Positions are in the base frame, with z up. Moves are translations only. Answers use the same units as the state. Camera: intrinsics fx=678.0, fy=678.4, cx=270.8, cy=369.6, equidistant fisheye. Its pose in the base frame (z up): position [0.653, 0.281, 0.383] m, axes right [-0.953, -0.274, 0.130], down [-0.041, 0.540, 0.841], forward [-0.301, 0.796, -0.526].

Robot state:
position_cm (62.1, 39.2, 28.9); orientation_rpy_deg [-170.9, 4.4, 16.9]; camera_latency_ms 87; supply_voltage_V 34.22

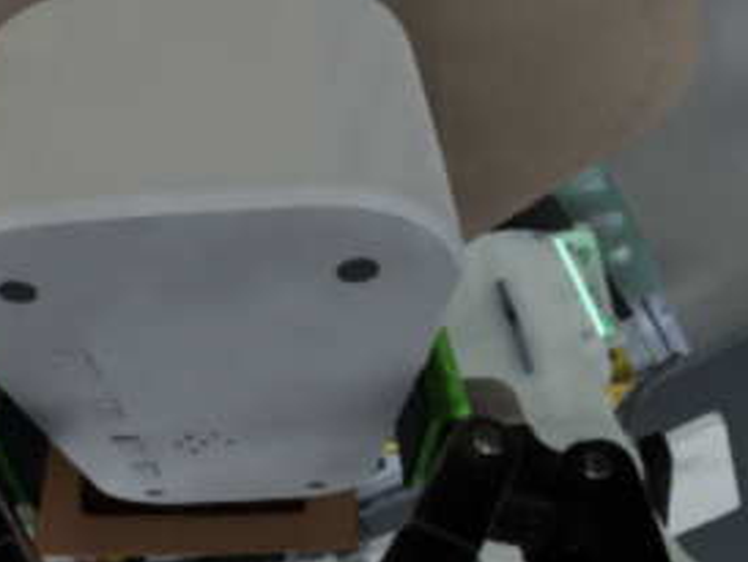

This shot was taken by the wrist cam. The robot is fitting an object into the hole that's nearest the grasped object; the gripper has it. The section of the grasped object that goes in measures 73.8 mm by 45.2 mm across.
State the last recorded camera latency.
87 ms
